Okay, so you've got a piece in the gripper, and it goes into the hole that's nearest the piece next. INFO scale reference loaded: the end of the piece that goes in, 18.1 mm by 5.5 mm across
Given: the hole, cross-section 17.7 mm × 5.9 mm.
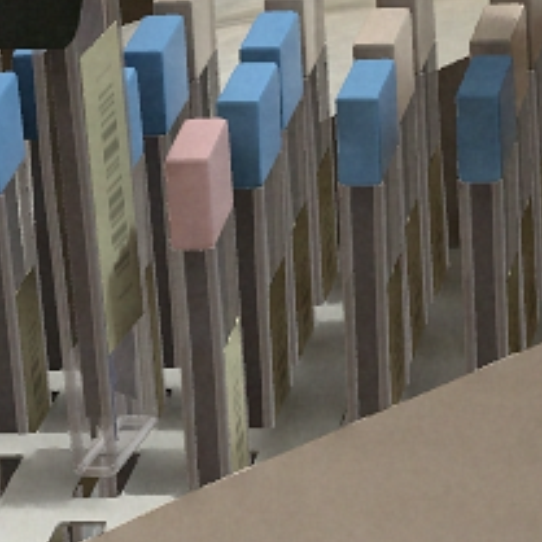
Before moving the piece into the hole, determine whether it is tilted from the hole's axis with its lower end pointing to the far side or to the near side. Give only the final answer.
far side
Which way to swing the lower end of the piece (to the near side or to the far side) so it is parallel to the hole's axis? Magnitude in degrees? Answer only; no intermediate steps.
near side, 3.0°
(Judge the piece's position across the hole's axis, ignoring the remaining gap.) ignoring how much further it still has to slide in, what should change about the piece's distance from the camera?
make it farther
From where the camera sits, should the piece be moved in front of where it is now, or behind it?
behind
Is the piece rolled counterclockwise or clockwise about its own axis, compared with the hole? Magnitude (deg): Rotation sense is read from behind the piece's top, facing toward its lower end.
clockwise, 8.2°
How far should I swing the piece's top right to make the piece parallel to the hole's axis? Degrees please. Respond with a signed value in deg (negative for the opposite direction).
1.3
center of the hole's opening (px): (106, 475)
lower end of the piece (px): (117, 449)
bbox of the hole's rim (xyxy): [72, 452, 139, 499]
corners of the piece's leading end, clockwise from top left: (117, 422), (161, 423), (117, 478), (72, 477)
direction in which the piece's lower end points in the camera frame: [0.10, 0.94, 0.34]
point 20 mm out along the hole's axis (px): (94, 311)
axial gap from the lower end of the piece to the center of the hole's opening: 3.6 mm
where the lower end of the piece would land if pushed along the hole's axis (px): (119, 479)
